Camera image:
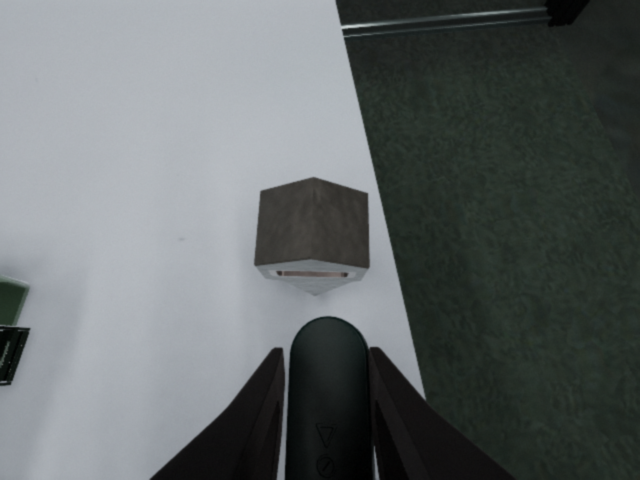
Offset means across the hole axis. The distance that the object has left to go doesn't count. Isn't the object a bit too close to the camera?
Yes

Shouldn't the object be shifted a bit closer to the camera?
No

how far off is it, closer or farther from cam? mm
closer, 5.3 mm

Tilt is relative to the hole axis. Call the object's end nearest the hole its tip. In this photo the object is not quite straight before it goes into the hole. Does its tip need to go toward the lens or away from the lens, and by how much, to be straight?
Toward the lens, 2°

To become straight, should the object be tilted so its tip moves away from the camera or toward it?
It should be tilted so its tip moves toward the camera.

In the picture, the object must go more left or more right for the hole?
More left
